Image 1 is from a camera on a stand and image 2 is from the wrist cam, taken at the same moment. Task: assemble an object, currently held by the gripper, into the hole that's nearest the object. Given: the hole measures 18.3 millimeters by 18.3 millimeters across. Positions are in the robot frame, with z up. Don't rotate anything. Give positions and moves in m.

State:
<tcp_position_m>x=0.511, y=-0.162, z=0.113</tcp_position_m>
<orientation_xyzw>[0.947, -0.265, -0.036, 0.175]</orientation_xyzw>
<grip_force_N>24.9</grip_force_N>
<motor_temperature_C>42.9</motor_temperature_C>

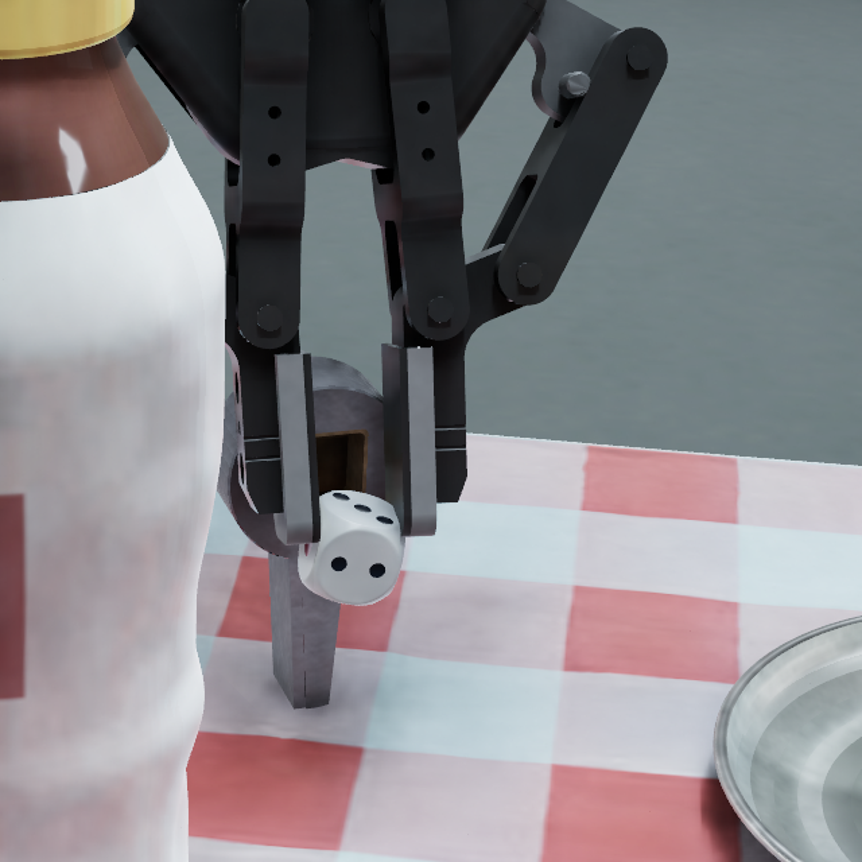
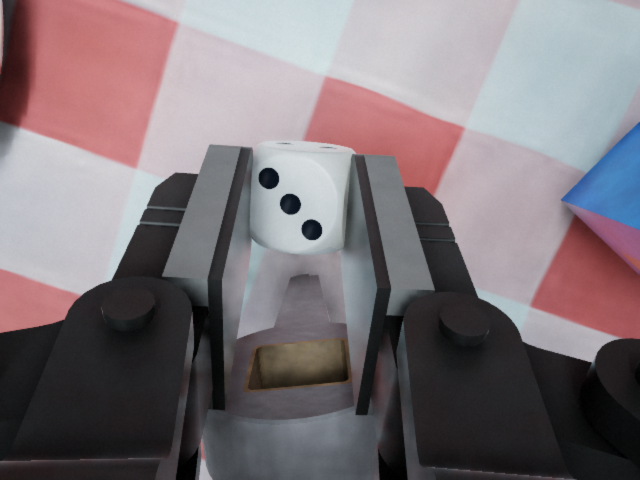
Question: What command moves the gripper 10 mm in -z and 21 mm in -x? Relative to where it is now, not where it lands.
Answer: x=-0.021, y=0.000, z=-0.010
